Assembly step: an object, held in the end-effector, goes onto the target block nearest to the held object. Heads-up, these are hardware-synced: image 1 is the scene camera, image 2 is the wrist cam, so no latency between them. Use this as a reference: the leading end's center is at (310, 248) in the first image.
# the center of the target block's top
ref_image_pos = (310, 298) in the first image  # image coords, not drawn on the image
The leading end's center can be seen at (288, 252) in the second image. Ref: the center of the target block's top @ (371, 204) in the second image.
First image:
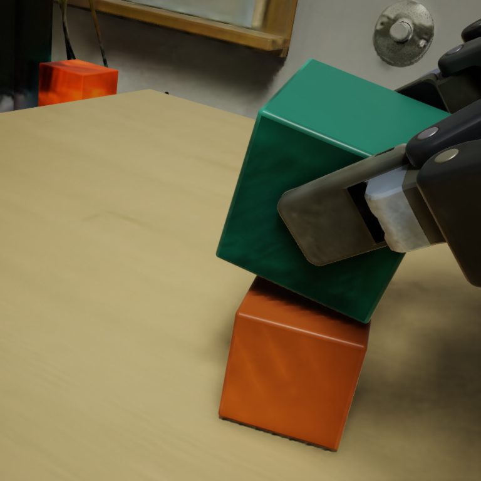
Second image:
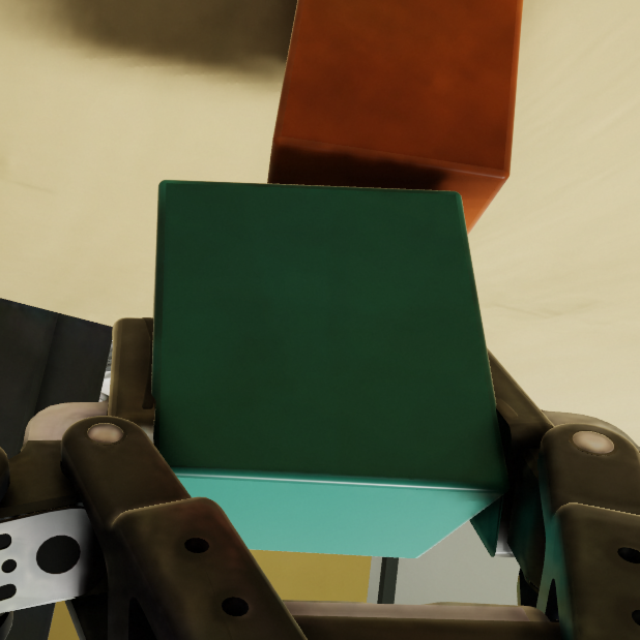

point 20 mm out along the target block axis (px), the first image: (324, 241)
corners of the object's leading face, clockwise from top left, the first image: (266, 185), (392, 241), (366, 327), (213, 257)
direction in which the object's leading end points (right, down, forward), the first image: [-0.26, 0.77, 0.58]
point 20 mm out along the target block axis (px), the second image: (357, 305)
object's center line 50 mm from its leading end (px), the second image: (299, 521)
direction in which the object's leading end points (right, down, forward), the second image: [0.06, -0.87, 0.50]
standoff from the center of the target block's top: 11 mm
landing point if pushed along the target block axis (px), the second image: (297, 201)
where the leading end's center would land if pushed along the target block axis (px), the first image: (304, 276)
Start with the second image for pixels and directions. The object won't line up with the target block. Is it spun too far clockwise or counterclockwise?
It's spun 3° too far clockwise.
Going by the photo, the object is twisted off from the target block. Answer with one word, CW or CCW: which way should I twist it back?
CCW
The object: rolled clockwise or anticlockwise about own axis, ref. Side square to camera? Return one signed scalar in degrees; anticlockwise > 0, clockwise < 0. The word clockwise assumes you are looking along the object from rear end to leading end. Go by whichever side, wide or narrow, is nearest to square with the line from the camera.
-10
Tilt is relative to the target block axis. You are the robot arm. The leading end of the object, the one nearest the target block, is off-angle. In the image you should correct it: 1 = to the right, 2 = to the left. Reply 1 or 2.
1
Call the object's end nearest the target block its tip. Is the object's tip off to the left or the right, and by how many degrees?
The left, 11°
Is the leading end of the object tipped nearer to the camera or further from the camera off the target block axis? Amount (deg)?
further, 9°
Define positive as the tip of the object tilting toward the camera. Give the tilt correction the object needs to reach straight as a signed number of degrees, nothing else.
9
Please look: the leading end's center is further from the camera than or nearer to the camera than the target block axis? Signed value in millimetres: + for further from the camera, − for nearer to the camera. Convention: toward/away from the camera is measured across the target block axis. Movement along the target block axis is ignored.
+4
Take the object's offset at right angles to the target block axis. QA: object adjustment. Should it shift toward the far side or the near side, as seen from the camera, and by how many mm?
Near side, 4 mm
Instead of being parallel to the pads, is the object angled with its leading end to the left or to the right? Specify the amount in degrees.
right, 2°
